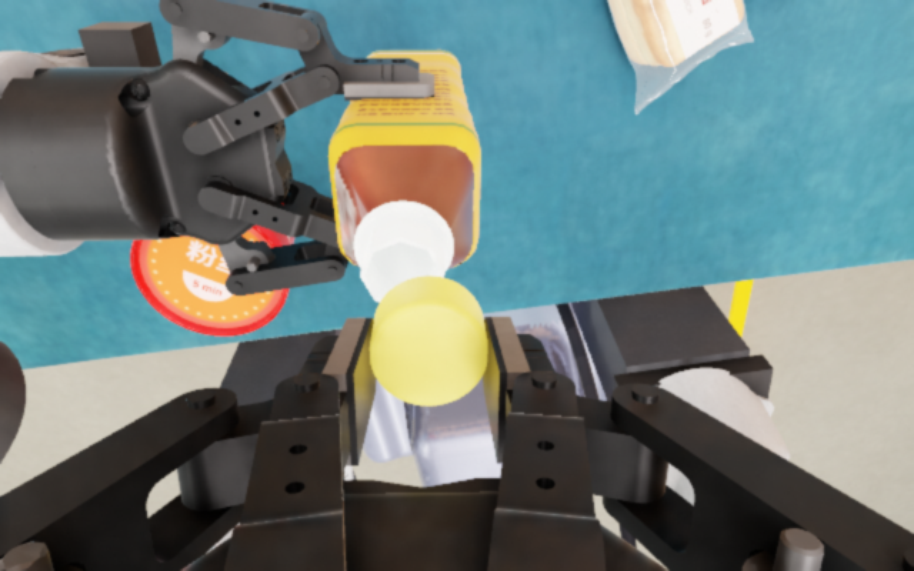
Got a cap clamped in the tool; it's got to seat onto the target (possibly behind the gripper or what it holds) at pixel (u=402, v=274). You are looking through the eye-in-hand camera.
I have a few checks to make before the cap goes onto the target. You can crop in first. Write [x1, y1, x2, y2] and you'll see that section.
[300, 190, 550, 440]
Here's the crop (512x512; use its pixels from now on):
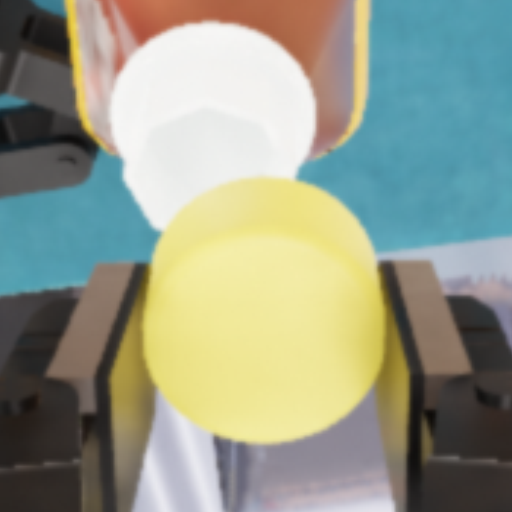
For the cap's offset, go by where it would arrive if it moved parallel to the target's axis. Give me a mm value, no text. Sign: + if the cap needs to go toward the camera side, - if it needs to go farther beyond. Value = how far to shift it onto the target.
4.6
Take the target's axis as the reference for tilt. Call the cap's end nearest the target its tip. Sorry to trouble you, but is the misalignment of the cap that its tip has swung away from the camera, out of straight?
Yes
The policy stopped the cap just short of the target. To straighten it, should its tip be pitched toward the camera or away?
Its tip should be pitched toward the camera.
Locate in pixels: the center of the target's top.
(210, 174)
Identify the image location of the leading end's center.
(264, 281)
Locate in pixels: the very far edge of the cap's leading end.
(260, 380)
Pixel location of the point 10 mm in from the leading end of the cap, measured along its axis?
(264, 315)
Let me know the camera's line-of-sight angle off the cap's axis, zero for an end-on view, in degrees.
26
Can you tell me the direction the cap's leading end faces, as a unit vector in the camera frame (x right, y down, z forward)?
[-0.05, -0.37, 0.93]
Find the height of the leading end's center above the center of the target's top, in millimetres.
20.3
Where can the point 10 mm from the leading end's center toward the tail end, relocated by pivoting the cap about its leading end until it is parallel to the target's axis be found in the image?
(264, 327)
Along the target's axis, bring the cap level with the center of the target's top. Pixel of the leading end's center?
(264, 202)
